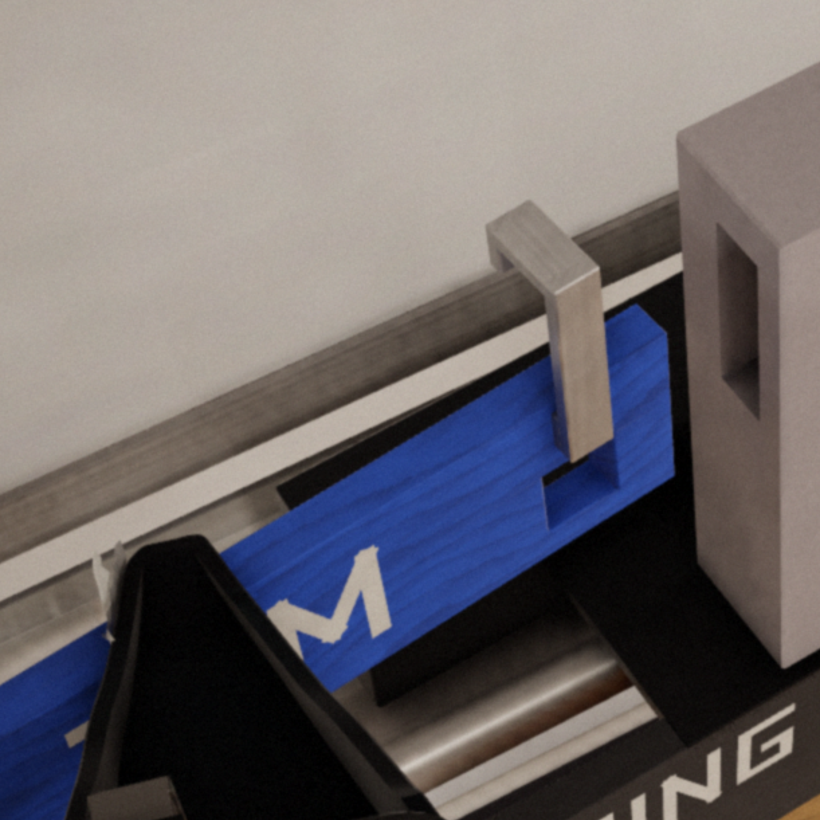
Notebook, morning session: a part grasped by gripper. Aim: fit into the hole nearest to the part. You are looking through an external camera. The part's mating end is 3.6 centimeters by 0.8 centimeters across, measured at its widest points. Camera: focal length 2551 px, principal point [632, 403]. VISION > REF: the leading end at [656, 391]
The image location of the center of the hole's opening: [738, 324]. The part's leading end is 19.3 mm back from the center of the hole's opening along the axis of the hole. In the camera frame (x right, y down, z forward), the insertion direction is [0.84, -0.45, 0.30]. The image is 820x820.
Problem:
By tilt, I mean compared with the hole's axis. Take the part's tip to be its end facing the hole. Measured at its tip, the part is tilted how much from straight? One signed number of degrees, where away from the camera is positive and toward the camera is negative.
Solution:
+3°

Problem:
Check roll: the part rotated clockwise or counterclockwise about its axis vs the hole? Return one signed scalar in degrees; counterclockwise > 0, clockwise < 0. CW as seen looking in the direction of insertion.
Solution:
0

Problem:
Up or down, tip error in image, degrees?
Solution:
Up 3°

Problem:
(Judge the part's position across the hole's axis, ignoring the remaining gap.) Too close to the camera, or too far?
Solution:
Too close.
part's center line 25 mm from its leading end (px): [527, 471]
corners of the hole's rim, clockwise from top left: [716, 220], [757, 266], [759, 422], [721, 377]
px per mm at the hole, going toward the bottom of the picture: 6.2
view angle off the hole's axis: 70°
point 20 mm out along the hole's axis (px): [634, 379]
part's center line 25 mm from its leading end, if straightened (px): [520, 464]
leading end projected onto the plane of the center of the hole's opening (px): [758, 337]
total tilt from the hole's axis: 5°
